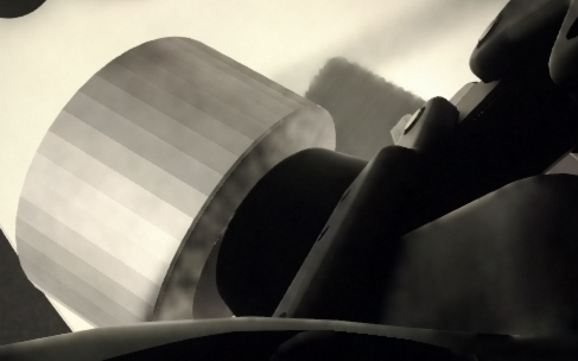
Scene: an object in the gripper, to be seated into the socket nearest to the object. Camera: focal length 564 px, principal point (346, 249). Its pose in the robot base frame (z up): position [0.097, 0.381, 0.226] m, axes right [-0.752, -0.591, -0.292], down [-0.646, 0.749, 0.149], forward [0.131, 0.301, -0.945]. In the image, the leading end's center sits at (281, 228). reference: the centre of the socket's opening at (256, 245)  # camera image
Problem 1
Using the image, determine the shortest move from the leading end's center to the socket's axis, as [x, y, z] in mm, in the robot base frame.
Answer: [-2.5, 13.3, -15.9]

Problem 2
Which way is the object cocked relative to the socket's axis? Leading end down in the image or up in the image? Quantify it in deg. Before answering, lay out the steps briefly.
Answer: Leading end at (281, 228)
10 mm back along its center line: (310, 248)
If it were straight, that would be at (313, 247)
The difference has a component of 2.1 px down in the image
At about 3.94 px/mm, that's 2.1 / 3.94 = 0.5 mm
Its rear end leans asin(0.5 / 10) = 3° that way, so its leading end points up in the image
So: up, 3°

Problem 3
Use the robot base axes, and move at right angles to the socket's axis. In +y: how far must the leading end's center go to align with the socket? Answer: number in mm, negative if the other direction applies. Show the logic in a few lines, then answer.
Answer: Move down in the image ≈ 7.5 mm, along [-0.17, 0.93, 0.33]
Move away from the camera ≈ 19.5 mm, along [-0.06, 0.32, -0.94]
y: 7.5 × 0.93 + 19.5 × 0.32 = 13.2 mm
So: 13.2

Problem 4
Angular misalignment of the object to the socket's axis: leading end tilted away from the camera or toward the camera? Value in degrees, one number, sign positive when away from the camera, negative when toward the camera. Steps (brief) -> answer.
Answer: If it were straight, the object would be seen about 73° from end-on
It's seen about 62° from end-on
Its rear end leans 73 - 62 = 11° toward the camera, so its leading end points away from the camera
So: 11

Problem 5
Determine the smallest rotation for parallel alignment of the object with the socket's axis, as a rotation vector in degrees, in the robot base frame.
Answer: [2, -11, -1]

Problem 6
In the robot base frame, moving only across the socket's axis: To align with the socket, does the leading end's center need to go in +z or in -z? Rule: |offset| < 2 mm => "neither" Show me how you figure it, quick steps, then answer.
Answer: Move down in the image ≈ 7.5 mm, along [-0.17, 0.93, 0.33]
Move away from the camera ≈ 19.5 mm, along [-0.06, 0.32, -0.94]
z: 7.5 × 0.33 + 19.5 × -0.94 = -15.9 mm
So: -z

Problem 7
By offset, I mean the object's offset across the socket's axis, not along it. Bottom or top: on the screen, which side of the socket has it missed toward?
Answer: top

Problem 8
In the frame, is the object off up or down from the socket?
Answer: up

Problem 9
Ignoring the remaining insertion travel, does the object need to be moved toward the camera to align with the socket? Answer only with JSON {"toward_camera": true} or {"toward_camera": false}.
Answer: {"toward_camera": false}

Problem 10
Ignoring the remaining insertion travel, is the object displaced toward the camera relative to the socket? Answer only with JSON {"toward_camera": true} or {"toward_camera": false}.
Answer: {"toward_camera": true}

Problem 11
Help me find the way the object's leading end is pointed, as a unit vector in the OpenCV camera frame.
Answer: [-0.78, -0.51, 0.36]

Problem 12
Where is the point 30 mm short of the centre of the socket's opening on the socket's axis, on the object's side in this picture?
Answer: (342, 297)

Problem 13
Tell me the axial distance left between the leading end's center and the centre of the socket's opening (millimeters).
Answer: 9.8 mm

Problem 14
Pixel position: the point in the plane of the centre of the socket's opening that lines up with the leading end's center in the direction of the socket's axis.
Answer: (250, 210)
